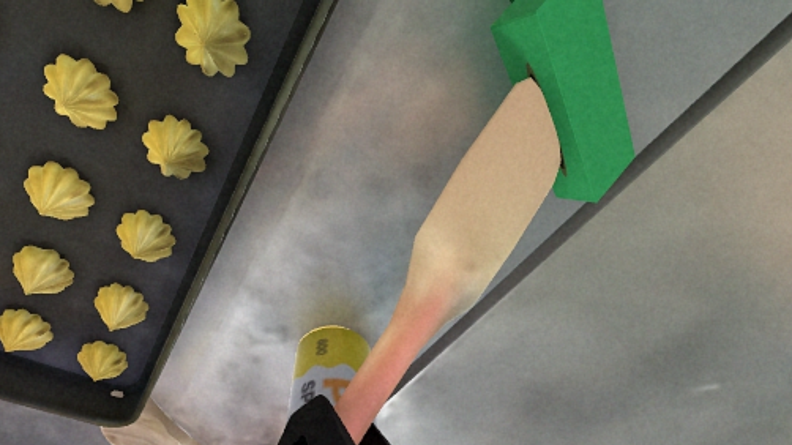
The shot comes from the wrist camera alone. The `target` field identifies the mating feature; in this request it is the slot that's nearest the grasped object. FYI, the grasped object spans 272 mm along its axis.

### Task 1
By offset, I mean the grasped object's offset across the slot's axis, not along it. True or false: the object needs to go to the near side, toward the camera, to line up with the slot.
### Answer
False
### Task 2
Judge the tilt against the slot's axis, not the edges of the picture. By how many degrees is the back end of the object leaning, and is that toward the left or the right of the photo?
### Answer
7°, toward the right.
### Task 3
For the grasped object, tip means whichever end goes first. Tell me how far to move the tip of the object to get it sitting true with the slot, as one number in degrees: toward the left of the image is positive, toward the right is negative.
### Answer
-7°
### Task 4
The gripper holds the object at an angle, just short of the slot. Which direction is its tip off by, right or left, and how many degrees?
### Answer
Left, 7 degrees
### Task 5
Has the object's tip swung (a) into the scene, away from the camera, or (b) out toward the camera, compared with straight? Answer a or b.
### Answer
a
